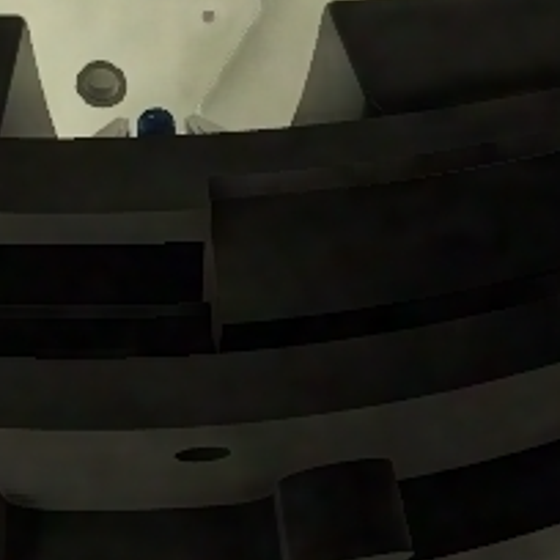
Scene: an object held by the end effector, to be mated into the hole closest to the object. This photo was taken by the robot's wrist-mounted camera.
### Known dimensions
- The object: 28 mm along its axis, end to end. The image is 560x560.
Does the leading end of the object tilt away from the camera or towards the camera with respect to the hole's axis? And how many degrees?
Unclear from this view: probably between 19° towards and 10° away. I'd look again from closer, or from another side.
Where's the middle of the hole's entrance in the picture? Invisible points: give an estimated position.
(101, 84)
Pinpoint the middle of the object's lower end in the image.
(155, 122)
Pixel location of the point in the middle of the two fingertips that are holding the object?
(154, 132)
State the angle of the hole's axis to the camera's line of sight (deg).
19
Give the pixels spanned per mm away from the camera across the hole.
3.7
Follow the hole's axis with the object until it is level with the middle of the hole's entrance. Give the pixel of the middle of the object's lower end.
(153, 88)
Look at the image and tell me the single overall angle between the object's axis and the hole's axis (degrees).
5
